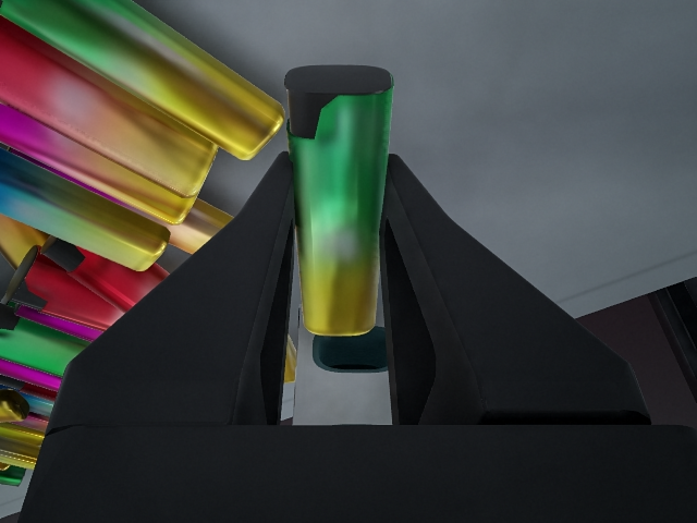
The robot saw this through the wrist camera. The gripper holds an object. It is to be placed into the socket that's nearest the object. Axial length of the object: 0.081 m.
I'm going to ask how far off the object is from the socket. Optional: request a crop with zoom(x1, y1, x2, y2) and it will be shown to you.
zoom(190, 120, 480, 410)
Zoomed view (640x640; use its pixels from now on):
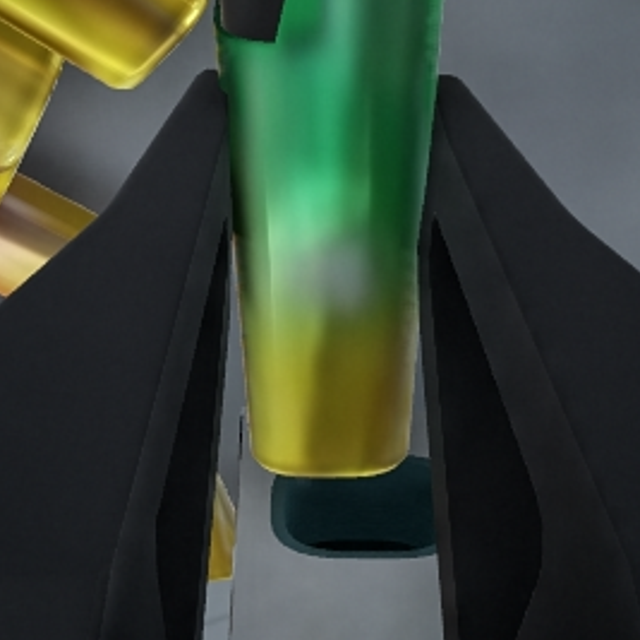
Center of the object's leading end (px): [329, 450]
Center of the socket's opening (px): [368, 505]
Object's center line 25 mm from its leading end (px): [329, 328]
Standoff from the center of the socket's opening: 1.47 cm
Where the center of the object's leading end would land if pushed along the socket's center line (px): [328, 489]
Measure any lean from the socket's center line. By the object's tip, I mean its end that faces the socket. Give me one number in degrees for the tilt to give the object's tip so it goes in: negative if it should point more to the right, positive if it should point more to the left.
+2°
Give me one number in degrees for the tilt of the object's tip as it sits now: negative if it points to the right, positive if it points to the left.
-2°
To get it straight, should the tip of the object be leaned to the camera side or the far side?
Lean it 12° to the far side.
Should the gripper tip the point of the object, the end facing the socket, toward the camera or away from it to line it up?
Away from it
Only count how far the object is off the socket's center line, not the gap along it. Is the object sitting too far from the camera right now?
Yes
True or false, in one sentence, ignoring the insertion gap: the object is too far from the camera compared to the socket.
True, it is too far from the camera.
